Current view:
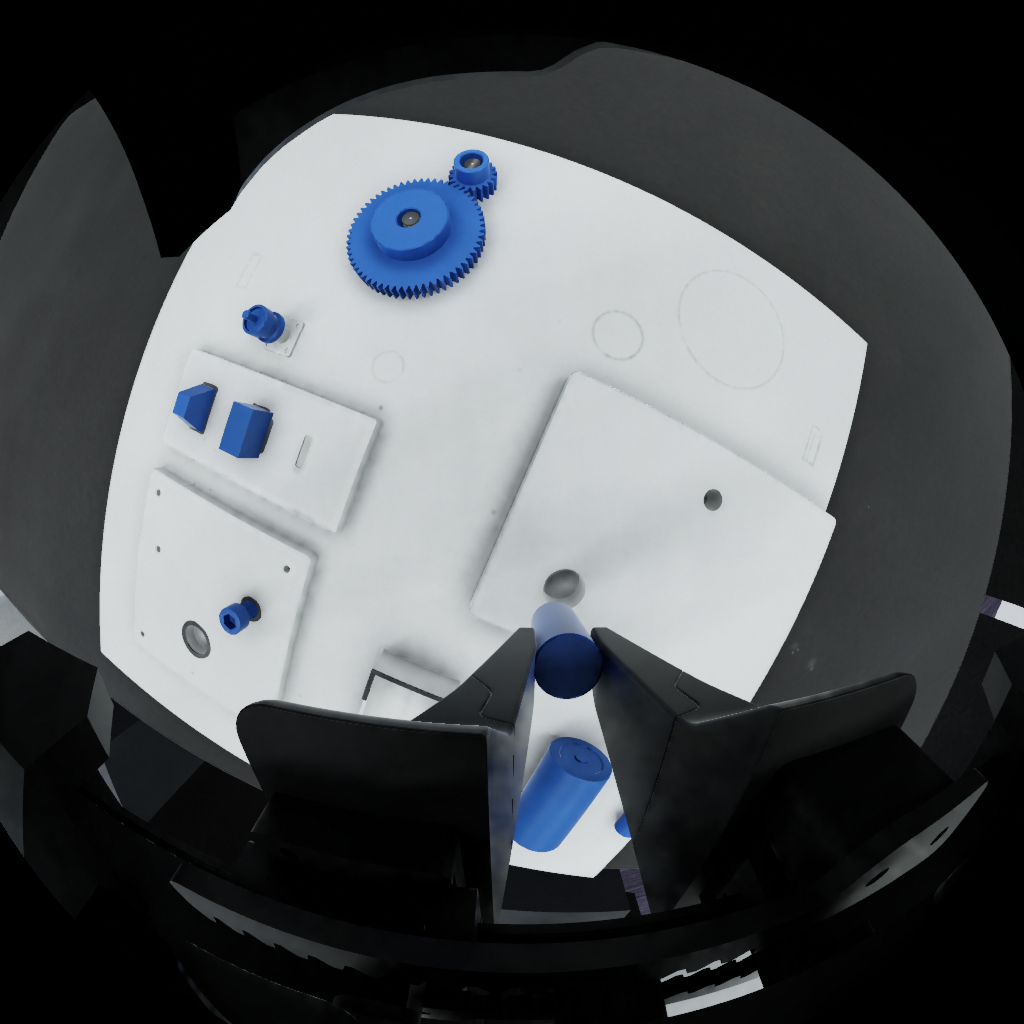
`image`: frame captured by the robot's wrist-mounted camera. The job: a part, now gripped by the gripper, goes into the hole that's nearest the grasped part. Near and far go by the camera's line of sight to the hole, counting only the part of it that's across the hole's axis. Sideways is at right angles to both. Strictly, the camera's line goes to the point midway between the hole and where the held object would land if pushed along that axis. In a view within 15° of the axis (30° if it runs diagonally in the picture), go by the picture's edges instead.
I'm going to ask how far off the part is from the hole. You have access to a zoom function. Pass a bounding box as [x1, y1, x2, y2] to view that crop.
[450, 550, 670, 770]
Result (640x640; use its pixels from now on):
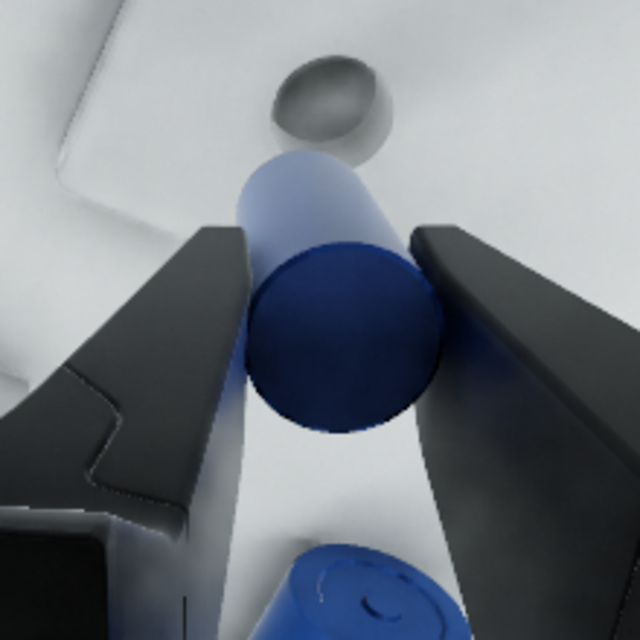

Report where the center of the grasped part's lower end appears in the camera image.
(303, 215)

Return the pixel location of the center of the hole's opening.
(333, 115)

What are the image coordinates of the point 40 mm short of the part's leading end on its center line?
(338, 306)

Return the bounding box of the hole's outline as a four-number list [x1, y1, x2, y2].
[271, 56, 392, 172]

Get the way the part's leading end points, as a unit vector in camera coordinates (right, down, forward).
[0.03, 0.07, 1.00]

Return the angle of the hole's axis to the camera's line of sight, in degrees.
19°

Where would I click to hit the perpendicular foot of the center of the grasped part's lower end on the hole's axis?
(362, 177)

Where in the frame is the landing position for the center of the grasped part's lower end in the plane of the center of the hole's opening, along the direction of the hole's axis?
(283, 148)

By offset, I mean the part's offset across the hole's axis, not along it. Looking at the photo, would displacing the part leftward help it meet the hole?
No

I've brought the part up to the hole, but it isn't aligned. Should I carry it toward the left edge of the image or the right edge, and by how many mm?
The right edge, 8.0 mm

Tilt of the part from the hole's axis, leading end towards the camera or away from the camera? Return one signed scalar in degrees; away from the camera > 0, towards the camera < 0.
11

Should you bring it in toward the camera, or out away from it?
In toward the camera

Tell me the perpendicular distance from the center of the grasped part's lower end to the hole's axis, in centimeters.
0.82 cm
